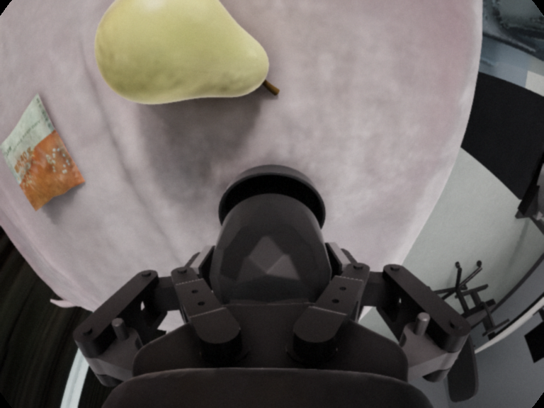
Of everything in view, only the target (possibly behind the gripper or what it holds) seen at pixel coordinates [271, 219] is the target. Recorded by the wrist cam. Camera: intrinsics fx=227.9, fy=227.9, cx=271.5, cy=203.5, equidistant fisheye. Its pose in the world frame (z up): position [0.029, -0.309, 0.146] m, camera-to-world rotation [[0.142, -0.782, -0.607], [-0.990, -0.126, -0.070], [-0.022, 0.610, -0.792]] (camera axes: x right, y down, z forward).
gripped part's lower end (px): [270, 241]
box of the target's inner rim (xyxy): [221, 175, 322, 252]
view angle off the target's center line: 42°
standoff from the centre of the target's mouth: 14.4 mm
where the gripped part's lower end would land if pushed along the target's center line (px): [271, 227]
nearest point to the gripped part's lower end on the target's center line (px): [271, 232]
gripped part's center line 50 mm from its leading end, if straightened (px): [268, 300]
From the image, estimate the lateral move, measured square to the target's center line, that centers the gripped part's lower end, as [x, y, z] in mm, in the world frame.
[9.0, 0.8, 0.0]
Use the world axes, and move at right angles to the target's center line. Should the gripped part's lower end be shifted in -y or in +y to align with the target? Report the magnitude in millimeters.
+y, 0.8 mm
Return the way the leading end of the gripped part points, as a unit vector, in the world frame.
[-0.26, -0.01, -0.96]
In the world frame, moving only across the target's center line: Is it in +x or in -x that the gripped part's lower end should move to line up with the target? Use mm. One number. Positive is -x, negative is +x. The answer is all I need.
-9.0
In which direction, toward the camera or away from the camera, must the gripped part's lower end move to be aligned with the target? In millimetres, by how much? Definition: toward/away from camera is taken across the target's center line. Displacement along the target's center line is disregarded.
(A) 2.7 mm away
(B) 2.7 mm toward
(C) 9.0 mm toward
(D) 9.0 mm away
C
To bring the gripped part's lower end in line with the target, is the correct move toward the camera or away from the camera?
toward
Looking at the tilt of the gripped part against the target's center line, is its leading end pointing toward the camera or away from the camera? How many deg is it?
away, 15°
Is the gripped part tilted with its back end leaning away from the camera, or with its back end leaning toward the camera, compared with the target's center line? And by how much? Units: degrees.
toward, 15°
